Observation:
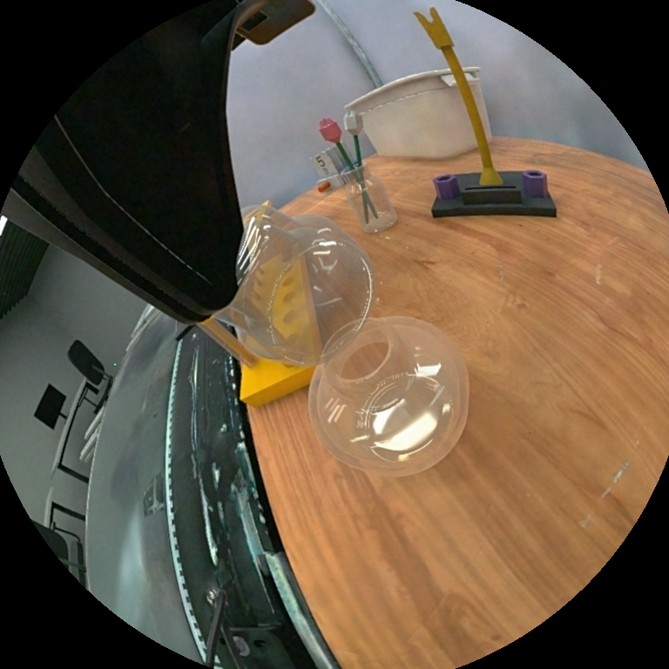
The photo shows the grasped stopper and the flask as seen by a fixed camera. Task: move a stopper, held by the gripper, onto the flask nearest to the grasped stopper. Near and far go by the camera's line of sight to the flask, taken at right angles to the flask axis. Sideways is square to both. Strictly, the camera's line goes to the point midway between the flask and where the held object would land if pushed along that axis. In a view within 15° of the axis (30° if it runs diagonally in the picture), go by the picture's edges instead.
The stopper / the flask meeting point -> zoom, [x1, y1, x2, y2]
[230, 130, 510, 410]
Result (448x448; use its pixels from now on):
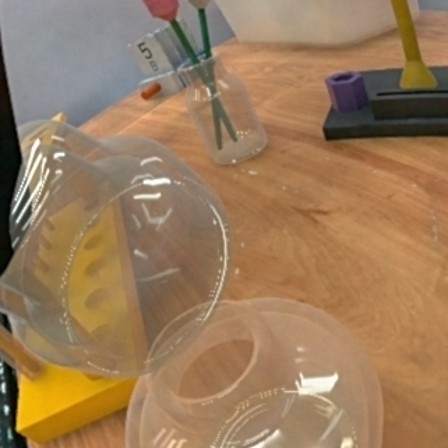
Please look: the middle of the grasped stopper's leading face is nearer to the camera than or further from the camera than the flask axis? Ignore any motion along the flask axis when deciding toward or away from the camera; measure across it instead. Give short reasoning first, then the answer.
Leading end at [133, 268], flask at [202, 349]
Gap along the axis ≈ 26.4 mm
Pushed straight on, it lands at [195, 351]
Its miss has a component of 2.5 px further from the camera
Scale that way ≈ 3.34 px/mm
Offset = 2.5 / 3.34 = 0.7 mm
Final answer: Further
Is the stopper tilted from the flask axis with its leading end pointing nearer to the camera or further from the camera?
Further
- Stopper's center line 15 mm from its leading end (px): [71, 236]
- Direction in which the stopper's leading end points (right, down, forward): [0.56, 0.21, 0.80]
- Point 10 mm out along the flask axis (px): [182, 321]
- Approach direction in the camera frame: [0.46, 0.59, 0.66]
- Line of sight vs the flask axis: 43 degrees
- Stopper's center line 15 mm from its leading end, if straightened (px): [85, 203]
